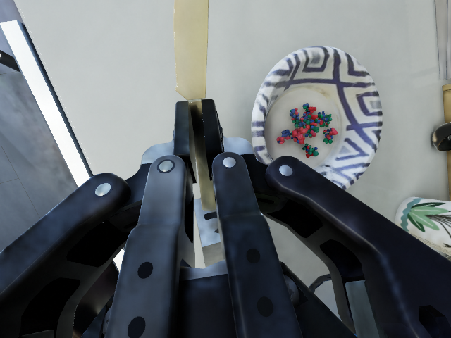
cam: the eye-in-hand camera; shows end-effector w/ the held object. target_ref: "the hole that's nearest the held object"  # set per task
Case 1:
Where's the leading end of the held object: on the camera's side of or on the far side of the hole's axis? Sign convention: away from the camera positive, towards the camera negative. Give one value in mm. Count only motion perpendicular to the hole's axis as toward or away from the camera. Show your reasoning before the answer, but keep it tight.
Leading end at (209, 210), hole at (212, 215)
Gap along the axis ≈ 11.8 mm
Pushed straight in, it lands at (210, 218)
Its miss has a component of 2.9 px towards the camera
Scale that way ≈ 1.04 px/mm
Offset = 2.9 / 1.04 = 2.8 mm
Final answer: -2.8
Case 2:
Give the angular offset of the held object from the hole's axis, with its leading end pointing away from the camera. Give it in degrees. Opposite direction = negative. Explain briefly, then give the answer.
If it were straight, the held object would be seen about 35° from end-on
It's seen about 44° from end-on
Its rear end leans 44 - 35 = 9° away from the camera, so its leading end points towards the camera
Final answer: -9
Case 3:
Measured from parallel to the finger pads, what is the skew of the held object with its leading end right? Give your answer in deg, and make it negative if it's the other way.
-1
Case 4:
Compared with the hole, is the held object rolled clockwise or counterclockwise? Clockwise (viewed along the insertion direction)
clockwise
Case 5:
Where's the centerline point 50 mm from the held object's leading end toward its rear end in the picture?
(204, 153)
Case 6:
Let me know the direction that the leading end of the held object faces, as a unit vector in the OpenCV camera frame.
[0.02, 0.84, 0.55]
